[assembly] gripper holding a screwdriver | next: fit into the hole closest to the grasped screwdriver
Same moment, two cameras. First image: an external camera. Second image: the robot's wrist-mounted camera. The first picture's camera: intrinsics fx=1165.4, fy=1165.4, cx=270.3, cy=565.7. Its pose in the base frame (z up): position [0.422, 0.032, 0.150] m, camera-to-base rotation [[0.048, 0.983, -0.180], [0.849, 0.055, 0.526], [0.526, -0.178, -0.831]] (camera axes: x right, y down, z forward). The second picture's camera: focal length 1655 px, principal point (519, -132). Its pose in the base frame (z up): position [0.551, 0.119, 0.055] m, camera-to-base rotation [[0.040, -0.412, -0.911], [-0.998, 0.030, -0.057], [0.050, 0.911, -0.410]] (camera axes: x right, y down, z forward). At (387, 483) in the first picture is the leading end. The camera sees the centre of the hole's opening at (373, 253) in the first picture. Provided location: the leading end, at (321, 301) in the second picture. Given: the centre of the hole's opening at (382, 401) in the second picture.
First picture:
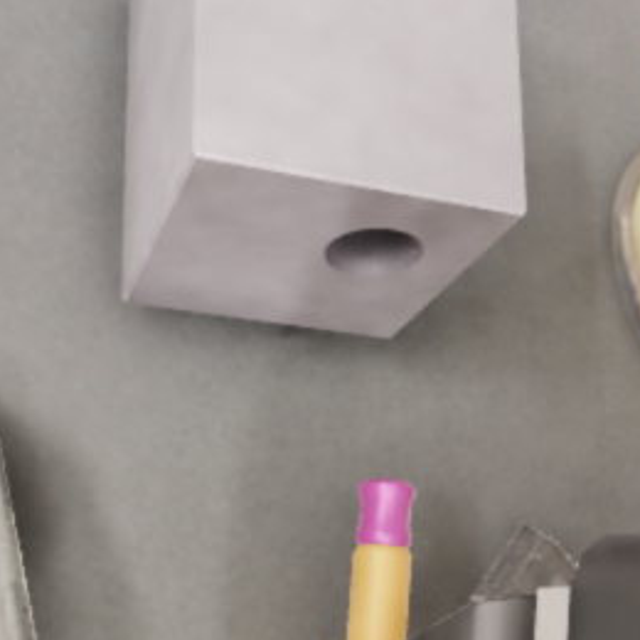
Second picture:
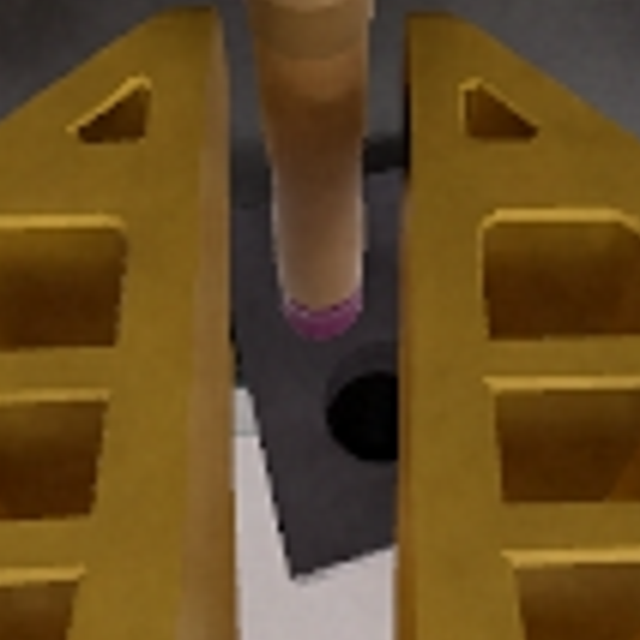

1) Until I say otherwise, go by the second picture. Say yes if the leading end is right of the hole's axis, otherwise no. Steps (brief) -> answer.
Leading end at (321, 301), hole at (382, 401)
Gap along the axis ≈ 30.0 mm
Pushed straight in, it lands at (324, 346)
Its miss has a component of 59.7 px left
Scale that way ≈ 8.67 px/mm
Offset = 59.7 / 8.67 = 6.9 mm
Answer: no
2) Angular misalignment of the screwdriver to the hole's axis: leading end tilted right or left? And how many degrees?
0 degrees
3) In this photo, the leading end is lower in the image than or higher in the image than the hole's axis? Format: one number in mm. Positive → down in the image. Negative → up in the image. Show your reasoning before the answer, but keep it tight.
Leading end at (321, 301), hole at (382, 401)
Gap along the axis ≈ 30.0 mm
Pushed straight in, it lands at (324, 346)
Its miss has a component of 54.8 px up in the image
Scale that way ≈ 8.88 px/mm
Offset = 54.8 / 8.88 = 6.2 mm
Answer: -6.2
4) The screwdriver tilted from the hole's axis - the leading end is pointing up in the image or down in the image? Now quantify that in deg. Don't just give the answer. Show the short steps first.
Leading end at (321, 301)
50 mm back along its center line: (313, 87)
If it were straight, that would be at (313, 183)
The difference has a component of 98.7 px up in the image
At about 13.16 px/mm, that's 98.7 / 13.16 = 7.5 mm
Its tail end leans asin(7.5 / 50) = 9° that way, so its leading end points down in the image
Answer: down, 9 degrees
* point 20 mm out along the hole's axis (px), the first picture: (376, 391)
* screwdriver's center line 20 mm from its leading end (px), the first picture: (377, 626)
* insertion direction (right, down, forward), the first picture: [0.00, -0.98, 0.21]
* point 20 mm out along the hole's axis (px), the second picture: (386, 379)
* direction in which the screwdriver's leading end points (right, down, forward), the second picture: [-0.09, 0.54, 0.83]
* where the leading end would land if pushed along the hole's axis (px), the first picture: (383, 282)
